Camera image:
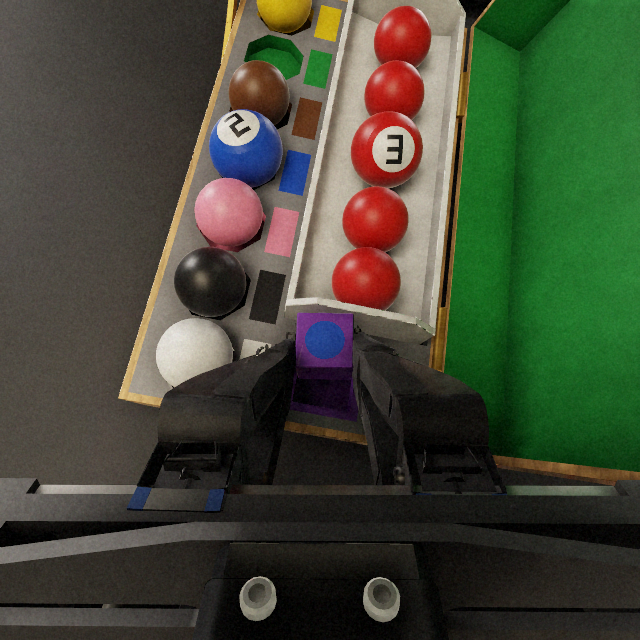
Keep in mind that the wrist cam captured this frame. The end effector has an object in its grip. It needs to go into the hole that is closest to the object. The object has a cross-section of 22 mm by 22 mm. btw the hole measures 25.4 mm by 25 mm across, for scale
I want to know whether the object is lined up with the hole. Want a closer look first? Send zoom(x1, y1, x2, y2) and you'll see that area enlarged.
zoom(250, 270, 410, 430)
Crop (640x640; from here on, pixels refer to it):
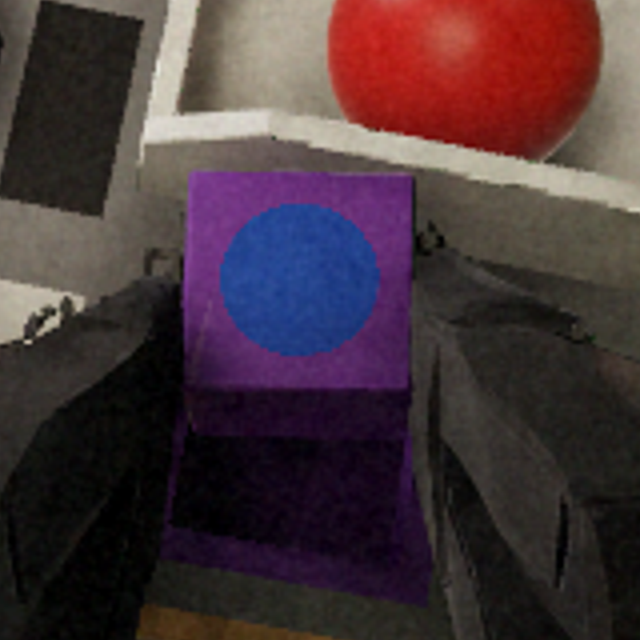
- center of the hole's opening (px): (303, 431)
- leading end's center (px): (301, 336)
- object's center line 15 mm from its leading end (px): (299, 298)
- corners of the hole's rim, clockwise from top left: (211, 296), (435, 344), (398, 570), (164, 523)
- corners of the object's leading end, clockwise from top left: (202, 236), (404, 240), (403, 441), (193, 436)
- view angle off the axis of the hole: 11 degrees
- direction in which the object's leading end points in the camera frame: [0.02, 0.33, 0.94]
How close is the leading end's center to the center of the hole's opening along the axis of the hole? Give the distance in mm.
Can't tell exactly from nearly end-on: about 0 to 16 mm. A look from the side would help.
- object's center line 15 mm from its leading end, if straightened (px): (320, 308)
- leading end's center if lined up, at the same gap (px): (309, 425)
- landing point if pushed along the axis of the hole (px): (295, 344)
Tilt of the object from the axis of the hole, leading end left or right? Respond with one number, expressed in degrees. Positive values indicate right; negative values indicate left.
8
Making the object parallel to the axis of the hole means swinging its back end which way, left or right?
right
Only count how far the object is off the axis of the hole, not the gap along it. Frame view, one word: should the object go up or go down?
down
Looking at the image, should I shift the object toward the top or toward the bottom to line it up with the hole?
Shift it toward the bottom of the image.
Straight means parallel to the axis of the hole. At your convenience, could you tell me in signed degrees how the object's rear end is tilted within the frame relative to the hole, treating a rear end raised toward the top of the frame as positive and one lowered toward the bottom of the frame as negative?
+4°
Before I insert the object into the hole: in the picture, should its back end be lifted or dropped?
Dropped
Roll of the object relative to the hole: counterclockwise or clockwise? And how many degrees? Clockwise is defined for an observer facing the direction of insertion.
9 degrees counterclockwise
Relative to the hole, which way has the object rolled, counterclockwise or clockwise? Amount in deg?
9 degrees counterclockwise
